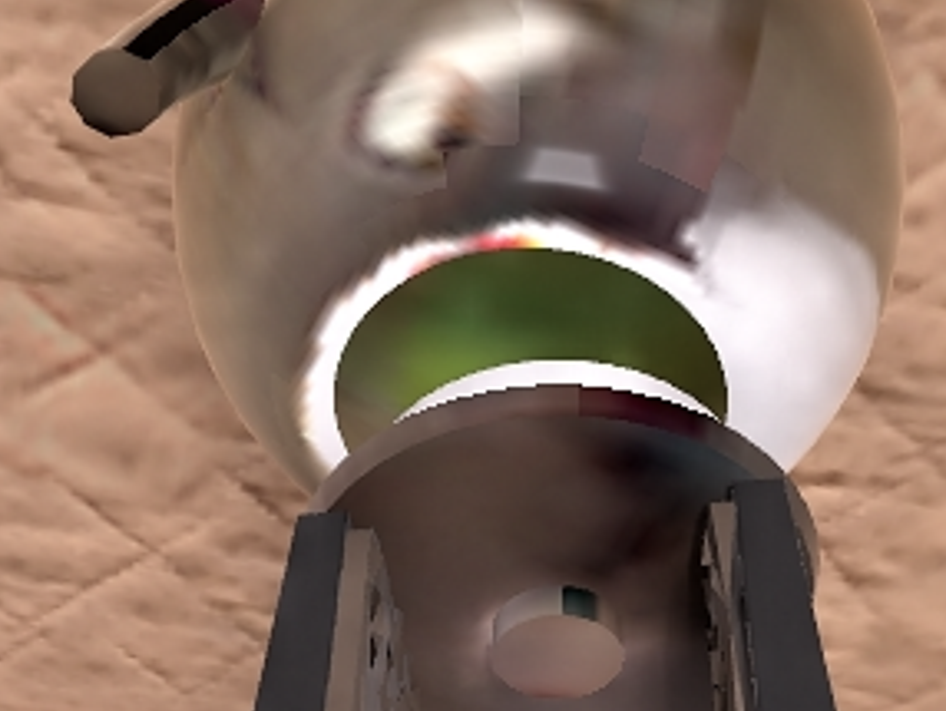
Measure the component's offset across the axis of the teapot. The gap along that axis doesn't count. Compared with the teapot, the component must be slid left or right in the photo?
Left
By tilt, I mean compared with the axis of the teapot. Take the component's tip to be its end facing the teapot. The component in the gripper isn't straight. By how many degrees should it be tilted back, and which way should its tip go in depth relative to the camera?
3°, tip away from the camera
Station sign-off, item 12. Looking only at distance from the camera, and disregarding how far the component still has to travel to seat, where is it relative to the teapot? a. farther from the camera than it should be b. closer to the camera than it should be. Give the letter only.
b
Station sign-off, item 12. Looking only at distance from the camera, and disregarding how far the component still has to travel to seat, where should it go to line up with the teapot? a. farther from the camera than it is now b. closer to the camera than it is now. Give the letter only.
a
